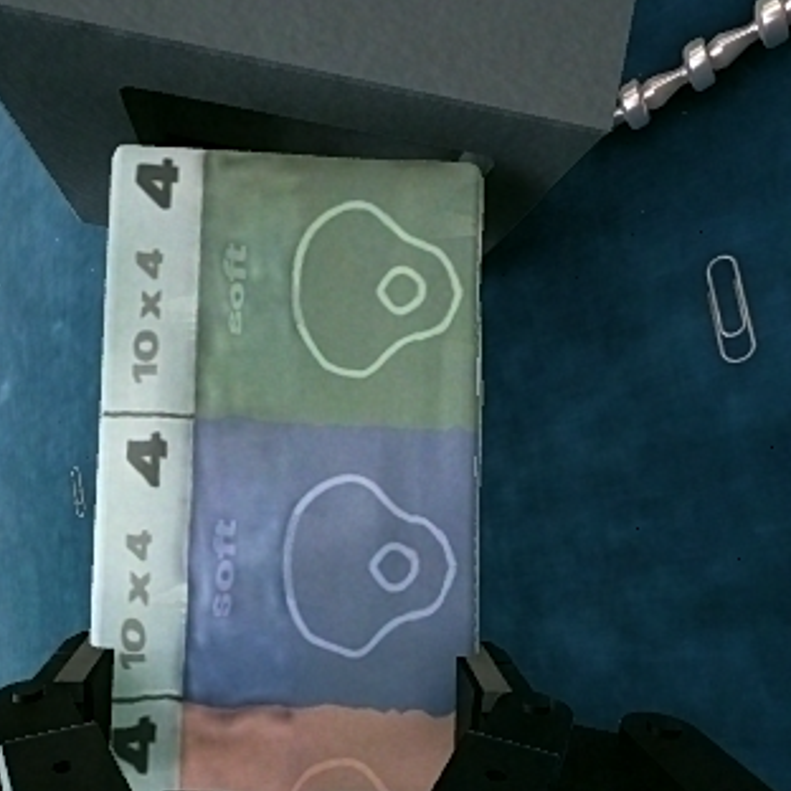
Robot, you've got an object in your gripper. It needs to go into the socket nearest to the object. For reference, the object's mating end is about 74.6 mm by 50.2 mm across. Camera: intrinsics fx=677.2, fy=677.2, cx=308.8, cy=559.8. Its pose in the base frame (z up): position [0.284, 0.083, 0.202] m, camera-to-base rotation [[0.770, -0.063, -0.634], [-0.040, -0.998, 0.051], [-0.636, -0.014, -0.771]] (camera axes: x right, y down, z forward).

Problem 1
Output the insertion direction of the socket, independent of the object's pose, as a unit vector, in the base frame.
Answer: [0.24, 0.97, 0.00]
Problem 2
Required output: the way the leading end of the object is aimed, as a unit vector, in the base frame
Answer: [0.06, 1.00, -0.04]
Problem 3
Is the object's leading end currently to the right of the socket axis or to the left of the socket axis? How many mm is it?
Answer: left, 0.3 mm
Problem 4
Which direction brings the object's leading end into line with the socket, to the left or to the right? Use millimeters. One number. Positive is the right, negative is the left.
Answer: 0.3
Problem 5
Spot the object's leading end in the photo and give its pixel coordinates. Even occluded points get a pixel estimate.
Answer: (297, 213)
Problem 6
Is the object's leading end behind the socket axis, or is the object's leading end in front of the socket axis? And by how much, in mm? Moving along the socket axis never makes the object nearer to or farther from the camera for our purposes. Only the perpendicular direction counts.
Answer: in front, 4.9 mm
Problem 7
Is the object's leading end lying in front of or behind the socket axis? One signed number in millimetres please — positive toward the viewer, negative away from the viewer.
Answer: 4.9
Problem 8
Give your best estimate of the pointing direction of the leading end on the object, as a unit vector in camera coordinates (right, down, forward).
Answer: [0.03, -1.00, 0.04]
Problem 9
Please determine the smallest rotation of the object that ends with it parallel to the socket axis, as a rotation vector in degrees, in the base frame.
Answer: [2, 0, -10]
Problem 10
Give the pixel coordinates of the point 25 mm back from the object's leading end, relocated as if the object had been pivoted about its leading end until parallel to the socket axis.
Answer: (282, 323)
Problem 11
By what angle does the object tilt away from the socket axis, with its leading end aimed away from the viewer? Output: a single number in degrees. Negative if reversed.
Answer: 9
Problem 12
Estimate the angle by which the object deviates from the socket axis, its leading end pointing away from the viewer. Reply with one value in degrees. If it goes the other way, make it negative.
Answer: 9
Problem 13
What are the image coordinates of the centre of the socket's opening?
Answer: (303, 180)
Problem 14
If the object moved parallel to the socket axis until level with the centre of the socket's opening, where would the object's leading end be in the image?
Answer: (303, 170)
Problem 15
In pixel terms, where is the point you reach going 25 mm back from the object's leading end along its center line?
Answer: (293, 319)
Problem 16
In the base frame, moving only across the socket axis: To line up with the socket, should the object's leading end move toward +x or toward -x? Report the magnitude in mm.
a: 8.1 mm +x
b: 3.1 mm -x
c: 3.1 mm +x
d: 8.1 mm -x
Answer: b
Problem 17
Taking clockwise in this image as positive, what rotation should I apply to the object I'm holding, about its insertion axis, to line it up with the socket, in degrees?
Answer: +4°
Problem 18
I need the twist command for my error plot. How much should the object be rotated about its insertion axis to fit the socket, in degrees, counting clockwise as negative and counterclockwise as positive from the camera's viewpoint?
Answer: -4°
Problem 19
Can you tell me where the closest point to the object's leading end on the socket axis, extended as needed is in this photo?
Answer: (297, 222)
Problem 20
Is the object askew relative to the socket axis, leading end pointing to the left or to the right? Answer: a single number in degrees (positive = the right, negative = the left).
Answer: -6
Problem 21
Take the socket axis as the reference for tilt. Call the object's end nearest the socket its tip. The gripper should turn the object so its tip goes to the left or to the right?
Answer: So the tip goes to the right.
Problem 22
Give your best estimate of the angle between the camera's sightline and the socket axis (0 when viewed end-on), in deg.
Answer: 67°
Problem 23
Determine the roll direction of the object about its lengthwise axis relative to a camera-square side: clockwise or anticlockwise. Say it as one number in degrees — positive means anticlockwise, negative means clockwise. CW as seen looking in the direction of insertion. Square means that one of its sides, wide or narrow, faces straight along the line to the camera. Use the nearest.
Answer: 0
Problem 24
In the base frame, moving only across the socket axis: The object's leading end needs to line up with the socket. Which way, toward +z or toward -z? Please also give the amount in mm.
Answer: -z, 3.7 mm
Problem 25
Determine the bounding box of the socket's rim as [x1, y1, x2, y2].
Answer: [116, 81, 498, 247]
